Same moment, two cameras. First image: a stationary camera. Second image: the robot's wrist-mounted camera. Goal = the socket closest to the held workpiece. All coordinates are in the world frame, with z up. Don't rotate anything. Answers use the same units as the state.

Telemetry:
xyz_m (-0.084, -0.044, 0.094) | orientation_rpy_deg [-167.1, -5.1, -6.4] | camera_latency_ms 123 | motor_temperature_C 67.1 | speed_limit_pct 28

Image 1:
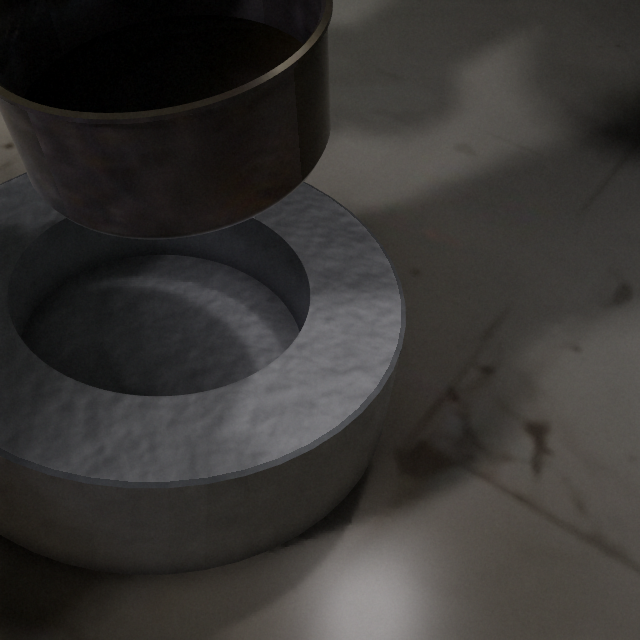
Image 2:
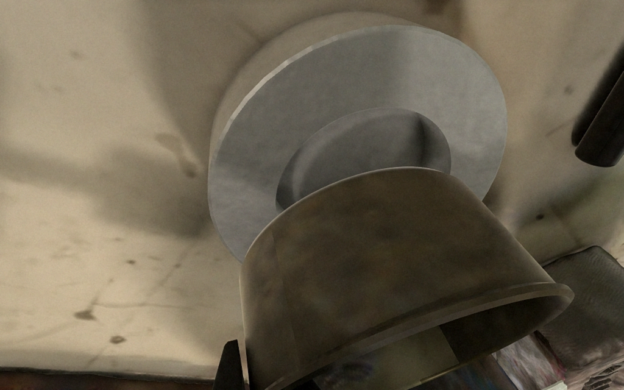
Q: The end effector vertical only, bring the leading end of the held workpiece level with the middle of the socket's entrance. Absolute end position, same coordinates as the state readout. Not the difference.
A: (-0.084, -0.044, 0.059)
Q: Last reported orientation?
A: [-167.1, -5.1, -6.4]
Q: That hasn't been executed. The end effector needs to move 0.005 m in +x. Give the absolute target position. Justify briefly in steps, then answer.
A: Now at (-0.084, -0.044, 0.094)
Move by (0.005, 0.000, 0.000)
x: -0.084 + 0.005 = -0.079
y: -0.044 + 0.000 = -0.044
z: 0.094 + 0.000 = 0.094
Answer: (-0.079, -0.044, 0.094)
